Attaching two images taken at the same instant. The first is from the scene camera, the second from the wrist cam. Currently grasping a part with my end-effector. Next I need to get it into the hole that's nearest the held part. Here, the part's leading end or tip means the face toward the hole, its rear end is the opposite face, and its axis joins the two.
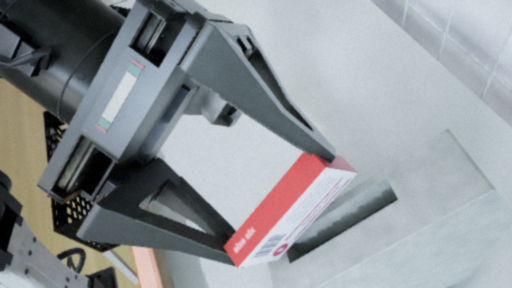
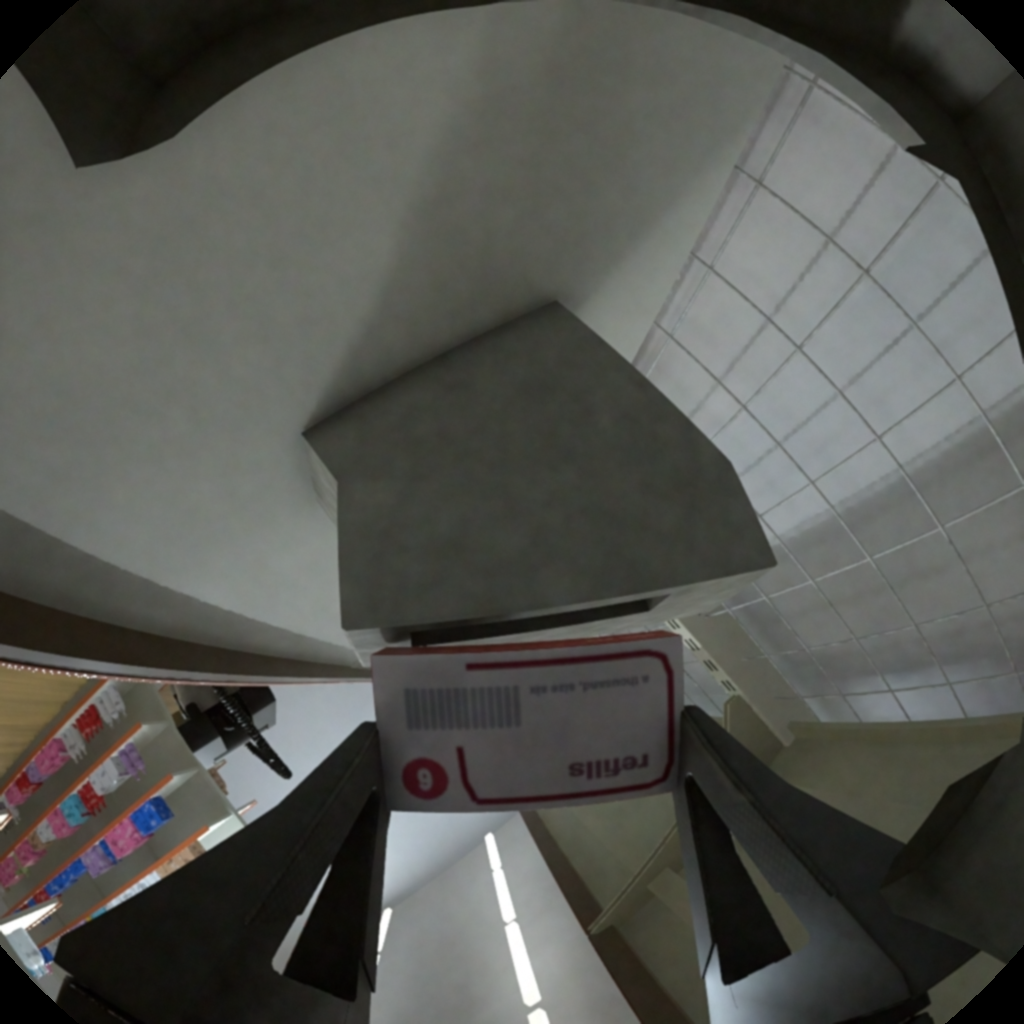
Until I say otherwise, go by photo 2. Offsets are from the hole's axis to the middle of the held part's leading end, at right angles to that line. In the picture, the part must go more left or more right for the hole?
More right
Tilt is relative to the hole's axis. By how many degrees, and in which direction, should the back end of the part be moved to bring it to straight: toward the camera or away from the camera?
19°, toward the camera
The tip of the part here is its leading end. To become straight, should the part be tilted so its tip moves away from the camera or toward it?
It should be tilted so its tip moves away from the camera.
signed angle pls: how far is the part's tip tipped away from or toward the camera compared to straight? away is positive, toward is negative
-19°
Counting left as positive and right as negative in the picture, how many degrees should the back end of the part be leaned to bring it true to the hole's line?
-9°
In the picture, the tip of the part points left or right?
right
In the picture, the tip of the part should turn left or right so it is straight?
left
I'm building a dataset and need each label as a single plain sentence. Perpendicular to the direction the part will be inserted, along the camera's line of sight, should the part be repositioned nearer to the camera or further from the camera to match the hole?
It should be repositioned further from the camera.
